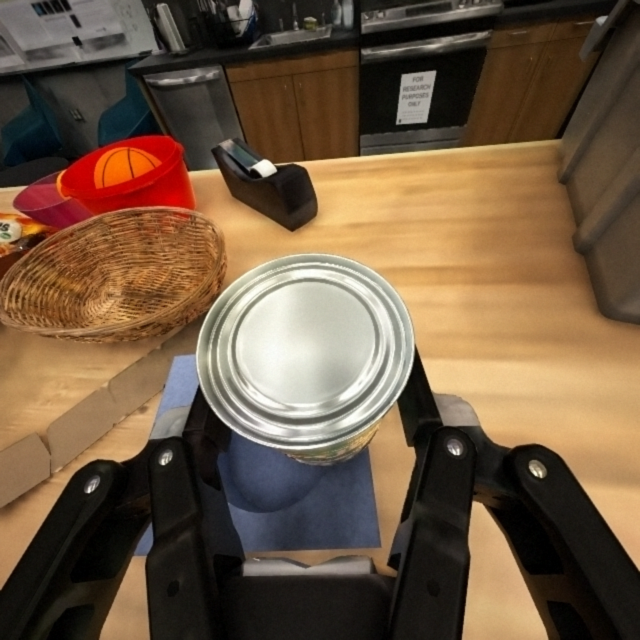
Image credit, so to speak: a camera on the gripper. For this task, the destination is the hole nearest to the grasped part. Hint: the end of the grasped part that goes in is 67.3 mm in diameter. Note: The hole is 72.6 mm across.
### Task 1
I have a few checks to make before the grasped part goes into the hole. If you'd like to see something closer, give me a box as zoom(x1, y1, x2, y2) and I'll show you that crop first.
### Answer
zoom(140, 270, 510, 640)
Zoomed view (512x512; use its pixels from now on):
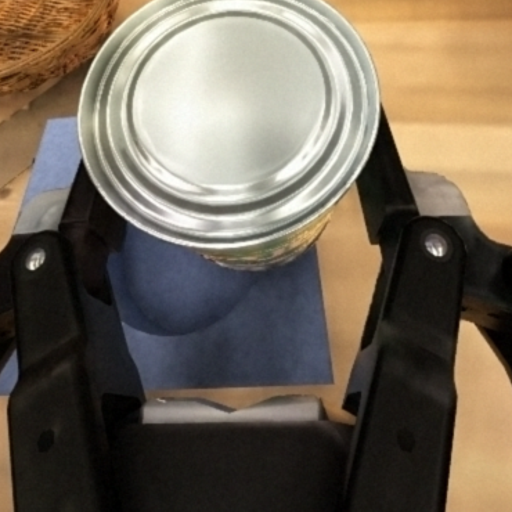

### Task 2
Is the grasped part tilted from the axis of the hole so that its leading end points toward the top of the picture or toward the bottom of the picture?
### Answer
up

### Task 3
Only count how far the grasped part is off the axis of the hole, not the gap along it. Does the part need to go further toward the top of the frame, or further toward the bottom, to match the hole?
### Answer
Further toward the bottom

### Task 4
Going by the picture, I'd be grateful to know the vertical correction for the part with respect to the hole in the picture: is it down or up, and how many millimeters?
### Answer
Down, 15.7 mm

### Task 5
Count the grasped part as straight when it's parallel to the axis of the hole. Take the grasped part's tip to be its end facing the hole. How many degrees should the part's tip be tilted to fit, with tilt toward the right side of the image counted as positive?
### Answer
2°

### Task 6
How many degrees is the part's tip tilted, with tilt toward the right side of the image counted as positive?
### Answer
-2°
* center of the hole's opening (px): (179, 222)
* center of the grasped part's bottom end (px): (251, 175)
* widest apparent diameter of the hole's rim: 204 px
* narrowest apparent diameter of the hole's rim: 173 px
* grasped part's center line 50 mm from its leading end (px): (238, 127)
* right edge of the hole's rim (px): (271, 220)
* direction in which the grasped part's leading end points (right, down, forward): [0.08, 0.52, 0.85]
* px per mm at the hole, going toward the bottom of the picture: 2.7
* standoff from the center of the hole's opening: 5.6 mm
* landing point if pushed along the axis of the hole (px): (252, 180)
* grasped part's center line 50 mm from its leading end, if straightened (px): (231, 118)
